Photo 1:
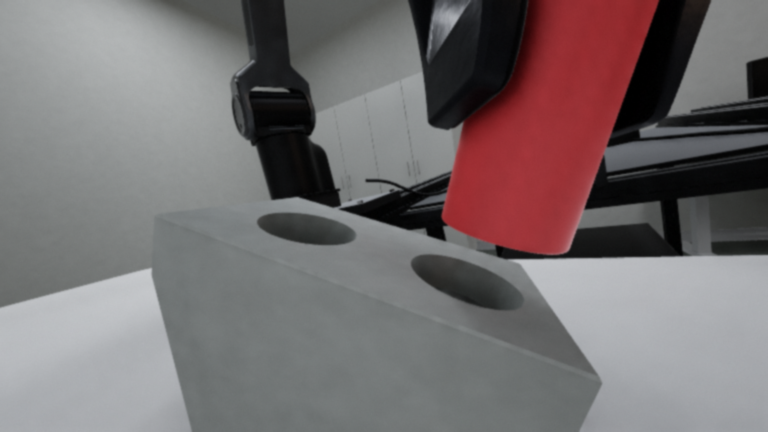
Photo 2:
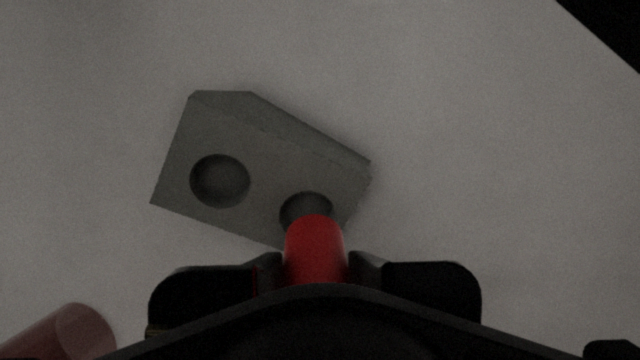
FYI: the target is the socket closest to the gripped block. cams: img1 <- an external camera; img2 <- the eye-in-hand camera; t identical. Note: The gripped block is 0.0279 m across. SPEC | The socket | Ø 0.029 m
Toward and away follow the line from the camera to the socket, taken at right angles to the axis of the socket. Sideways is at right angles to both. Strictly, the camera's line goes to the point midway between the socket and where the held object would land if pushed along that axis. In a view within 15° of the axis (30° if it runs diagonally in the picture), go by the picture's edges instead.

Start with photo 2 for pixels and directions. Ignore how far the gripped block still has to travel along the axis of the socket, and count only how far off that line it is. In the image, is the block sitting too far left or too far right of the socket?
Right
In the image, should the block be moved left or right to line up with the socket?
Left
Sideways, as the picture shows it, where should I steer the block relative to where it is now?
Further left
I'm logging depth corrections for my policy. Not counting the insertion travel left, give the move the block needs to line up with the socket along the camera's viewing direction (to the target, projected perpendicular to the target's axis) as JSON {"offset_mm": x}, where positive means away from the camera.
{"offset_mm": -4}
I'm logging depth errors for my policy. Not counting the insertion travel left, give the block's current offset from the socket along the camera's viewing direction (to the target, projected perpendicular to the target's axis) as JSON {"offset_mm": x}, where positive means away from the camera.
{"offset_mm": 4}
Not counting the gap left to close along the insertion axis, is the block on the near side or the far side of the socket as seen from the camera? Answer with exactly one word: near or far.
far
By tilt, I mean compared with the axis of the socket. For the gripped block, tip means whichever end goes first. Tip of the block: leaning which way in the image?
Right
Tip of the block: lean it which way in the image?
Left
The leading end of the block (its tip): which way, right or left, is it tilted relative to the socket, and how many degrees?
Right, 4°
